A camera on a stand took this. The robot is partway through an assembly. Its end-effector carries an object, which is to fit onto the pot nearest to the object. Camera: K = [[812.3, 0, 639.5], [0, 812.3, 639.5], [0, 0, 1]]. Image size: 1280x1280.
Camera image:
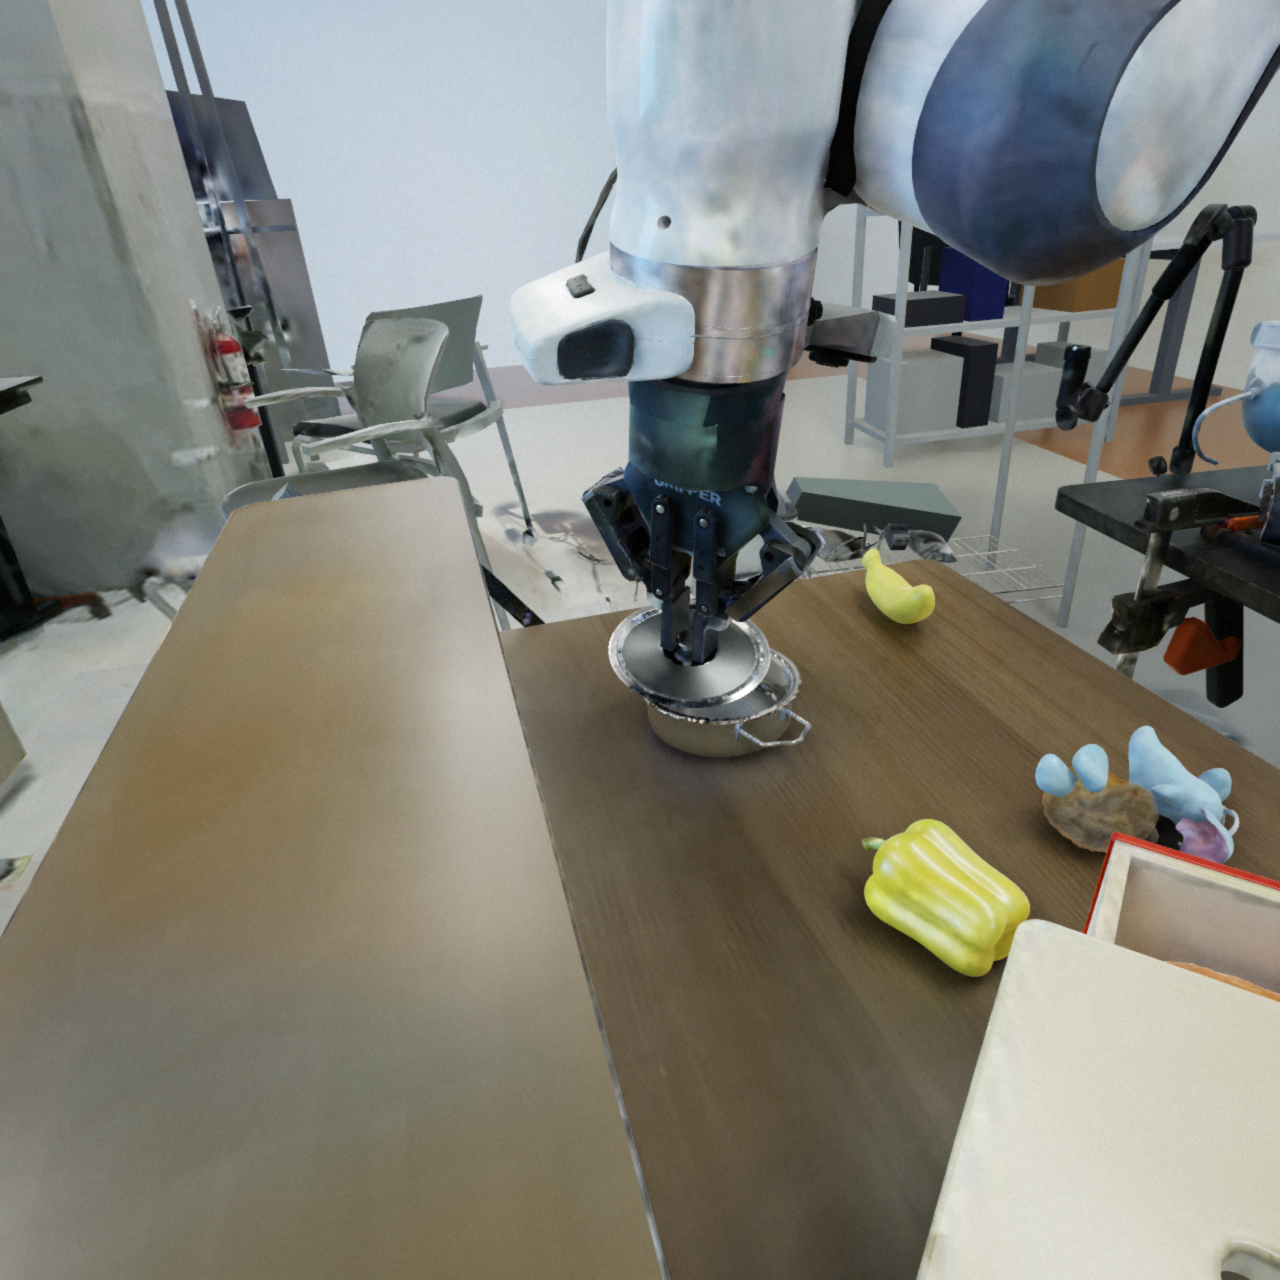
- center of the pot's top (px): (718,676)
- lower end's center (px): (689,652)
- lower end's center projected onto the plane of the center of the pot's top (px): (689,675)

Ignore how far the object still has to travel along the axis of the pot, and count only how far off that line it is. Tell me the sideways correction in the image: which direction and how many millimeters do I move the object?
Right, 17.6 mm

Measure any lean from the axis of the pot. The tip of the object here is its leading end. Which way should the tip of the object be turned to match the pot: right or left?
Right

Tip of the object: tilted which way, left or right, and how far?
5° to the left

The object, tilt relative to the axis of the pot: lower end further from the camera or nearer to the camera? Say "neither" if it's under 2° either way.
further
